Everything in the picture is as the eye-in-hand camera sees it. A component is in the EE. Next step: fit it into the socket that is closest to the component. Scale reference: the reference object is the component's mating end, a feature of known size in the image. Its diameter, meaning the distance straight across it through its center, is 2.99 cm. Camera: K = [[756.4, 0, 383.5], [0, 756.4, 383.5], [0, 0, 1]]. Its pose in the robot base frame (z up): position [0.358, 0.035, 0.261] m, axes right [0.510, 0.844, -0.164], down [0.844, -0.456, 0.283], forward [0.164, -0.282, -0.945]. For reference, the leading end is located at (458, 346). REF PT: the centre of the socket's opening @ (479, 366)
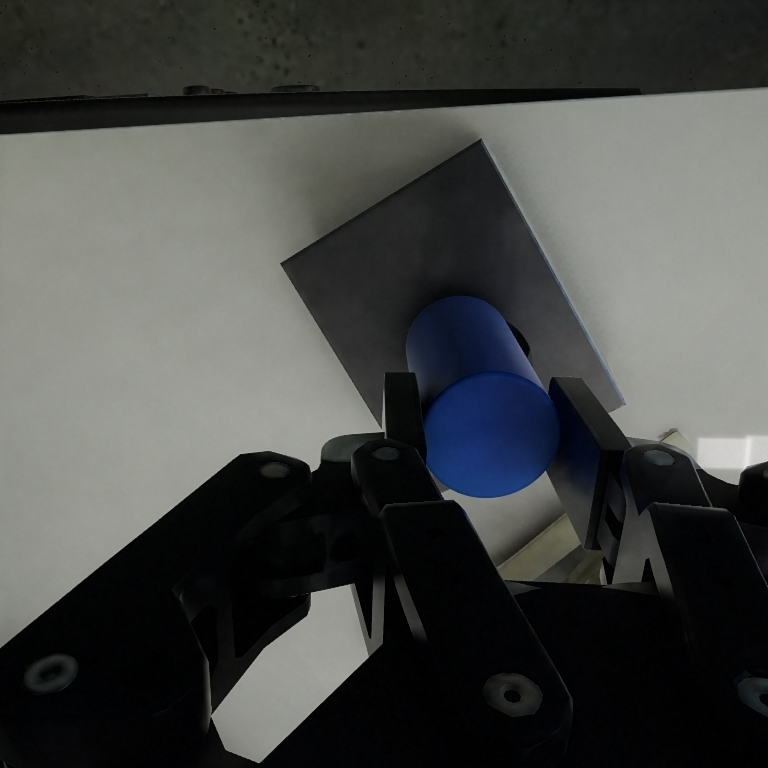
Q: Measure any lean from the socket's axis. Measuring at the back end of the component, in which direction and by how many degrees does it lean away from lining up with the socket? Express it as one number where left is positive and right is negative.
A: -11°
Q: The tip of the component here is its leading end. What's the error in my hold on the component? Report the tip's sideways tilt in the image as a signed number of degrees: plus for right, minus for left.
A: -11°
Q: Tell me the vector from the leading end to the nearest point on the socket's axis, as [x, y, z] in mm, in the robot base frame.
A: [8.7, 1.8, 0.0]
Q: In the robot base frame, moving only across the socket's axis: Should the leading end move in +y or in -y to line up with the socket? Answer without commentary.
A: +y
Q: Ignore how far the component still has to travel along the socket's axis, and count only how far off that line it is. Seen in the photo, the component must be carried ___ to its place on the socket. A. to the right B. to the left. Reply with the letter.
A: A
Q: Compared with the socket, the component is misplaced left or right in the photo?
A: Left
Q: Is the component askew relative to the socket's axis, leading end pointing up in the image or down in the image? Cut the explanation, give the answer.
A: up
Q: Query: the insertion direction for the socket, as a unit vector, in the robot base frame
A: [0.00, 0.00, -1.00]
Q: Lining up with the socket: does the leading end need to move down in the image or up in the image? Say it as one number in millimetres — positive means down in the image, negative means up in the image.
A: 6.5
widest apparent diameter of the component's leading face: 105 px
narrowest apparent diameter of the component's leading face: 98 px
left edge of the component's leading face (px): (405, 347)
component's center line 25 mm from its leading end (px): (469, 378)
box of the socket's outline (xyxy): [426, 314, 533, 416]
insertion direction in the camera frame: [0.16, -0.28, 0.95]
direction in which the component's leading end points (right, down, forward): [-0.02, -0.38, 0.93]
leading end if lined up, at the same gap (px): (478, 369)
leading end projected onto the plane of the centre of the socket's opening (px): (458, 343)
